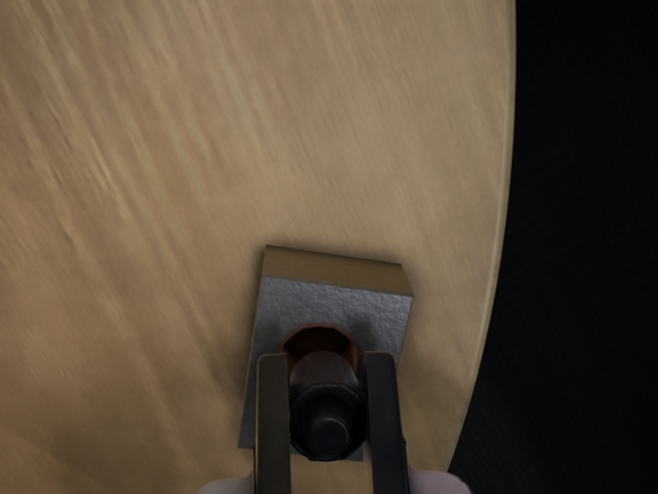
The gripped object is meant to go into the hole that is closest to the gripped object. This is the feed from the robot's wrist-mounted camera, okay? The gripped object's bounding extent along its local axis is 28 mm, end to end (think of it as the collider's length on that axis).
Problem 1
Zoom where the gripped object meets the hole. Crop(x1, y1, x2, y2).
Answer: crop(220, 224, 490, 494)
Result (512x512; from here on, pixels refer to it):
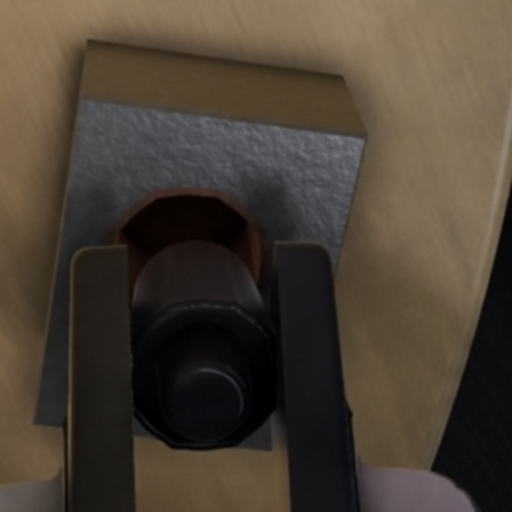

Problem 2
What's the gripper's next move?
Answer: Tilt the gripped object's back end 8° further from the camera, pivoting on its leading end. Then slide it straight in.
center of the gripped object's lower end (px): [194, 297]
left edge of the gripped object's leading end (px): [133, 301]
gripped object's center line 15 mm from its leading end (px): [200, 348]
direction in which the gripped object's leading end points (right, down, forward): [-0.06, -0.19, 0.98]
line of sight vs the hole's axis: 30°
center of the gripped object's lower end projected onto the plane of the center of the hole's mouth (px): [192, 264]
